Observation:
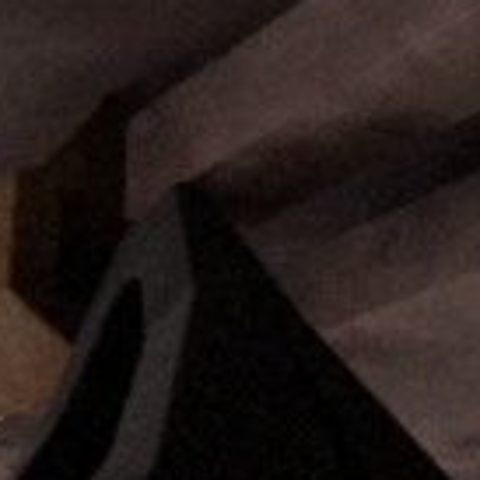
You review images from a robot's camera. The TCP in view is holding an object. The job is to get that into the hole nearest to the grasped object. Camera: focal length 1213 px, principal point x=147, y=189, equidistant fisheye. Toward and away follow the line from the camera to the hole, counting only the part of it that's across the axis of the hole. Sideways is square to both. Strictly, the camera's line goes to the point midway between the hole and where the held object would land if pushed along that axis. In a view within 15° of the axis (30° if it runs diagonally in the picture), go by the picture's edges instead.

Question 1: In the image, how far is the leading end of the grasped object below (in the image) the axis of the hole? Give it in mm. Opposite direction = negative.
-4.2
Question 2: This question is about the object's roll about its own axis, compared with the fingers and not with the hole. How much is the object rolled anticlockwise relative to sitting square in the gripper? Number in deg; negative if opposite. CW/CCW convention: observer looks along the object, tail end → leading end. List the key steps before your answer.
Across its leading end, its midline runs from x=170, y=234 to x=171, y=137
Square in the fingers, that would run from x=162, y=231 to x=179, y=141
So it's rolled about 11° anticlockwise
Final answer: 11
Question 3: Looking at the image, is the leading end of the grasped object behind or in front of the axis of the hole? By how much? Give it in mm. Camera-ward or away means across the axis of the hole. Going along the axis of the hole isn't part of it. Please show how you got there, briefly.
Leading end at x=170, y=185, hole at x=106, y=256
Gap along the axis ≈ 13.0 mm
Pushed straight in, it lands at x=117, y=216
Its miss has a component of 29.4 px away from the viewer
Scale that way ≈ 5.1 px/mm
Offset = 29.4 / 5.1 = 5.8 mm
Final answer: behind, 5.8 mm
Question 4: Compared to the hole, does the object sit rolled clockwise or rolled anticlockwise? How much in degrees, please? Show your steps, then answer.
Across its leading end, its midline runs from x=170, y=234 to x=171, y=137
Matched to the hole, that would run from x=170, y=234 to x=171, y=137
So it's rolled about 0°
Final answer: 0°
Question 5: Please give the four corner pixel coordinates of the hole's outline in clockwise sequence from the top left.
x=61, y=189, x=153, y=222, x=150, y=322, x=54, y=293
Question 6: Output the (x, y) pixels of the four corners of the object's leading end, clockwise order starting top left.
x=126, y=119, x=214, y=154, x=215, y=250, x=123, y=218
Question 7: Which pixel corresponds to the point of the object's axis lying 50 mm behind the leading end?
x=439, y=25
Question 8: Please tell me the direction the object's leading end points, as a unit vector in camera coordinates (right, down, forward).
[-0.60, 0.36, 0.71]
